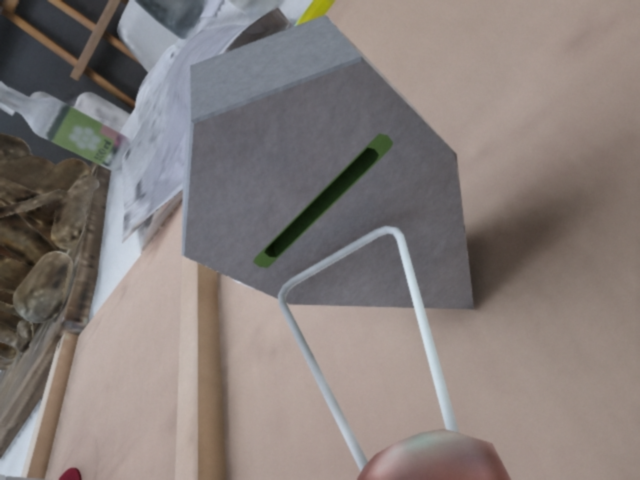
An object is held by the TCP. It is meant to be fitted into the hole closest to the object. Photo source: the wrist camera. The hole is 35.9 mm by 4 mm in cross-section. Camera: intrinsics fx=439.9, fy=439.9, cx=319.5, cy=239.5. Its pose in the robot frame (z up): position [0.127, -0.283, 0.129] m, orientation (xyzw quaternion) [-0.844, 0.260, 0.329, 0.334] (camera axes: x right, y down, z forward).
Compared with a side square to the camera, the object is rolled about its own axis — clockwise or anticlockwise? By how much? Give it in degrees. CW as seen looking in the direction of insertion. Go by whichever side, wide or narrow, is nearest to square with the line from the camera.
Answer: 13° anticlockwise
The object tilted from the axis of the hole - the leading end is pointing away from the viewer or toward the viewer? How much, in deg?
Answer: 1° away
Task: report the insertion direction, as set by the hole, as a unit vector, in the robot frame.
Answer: [0.00, 1.00, 0.00]
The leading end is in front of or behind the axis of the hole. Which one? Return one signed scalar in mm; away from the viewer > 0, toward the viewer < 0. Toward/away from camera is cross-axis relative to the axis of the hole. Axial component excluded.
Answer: +13.3
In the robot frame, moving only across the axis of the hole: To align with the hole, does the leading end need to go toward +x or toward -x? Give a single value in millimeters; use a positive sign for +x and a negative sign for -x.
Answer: +7.6
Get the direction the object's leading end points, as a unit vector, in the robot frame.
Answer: [-0.01, 1.00, -0.01]
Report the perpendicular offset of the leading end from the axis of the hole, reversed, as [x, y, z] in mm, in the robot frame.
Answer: [7.6, 0.0, 11.0]
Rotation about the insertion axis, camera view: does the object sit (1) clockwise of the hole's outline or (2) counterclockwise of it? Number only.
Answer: 1
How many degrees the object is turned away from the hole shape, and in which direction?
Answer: 17° clockwise
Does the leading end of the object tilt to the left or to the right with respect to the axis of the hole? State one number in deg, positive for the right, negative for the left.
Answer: 0
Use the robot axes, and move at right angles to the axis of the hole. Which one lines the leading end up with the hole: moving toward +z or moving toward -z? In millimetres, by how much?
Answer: 11.0 mm +z
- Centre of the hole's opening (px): (318, 206)
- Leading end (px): (334, 254)
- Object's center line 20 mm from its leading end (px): (356, 317)
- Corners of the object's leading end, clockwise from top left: (281, 281), (385, 221), (388, 226), (285, 285)
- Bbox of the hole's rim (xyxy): [261, 145, 381, 259]
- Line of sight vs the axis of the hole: 39°
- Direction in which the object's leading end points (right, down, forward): [-0.22, -0.63, 0.74]
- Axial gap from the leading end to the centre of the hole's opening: 2.8 mm
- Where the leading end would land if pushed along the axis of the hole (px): (331, 246)
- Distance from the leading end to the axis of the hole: 13.3 mm
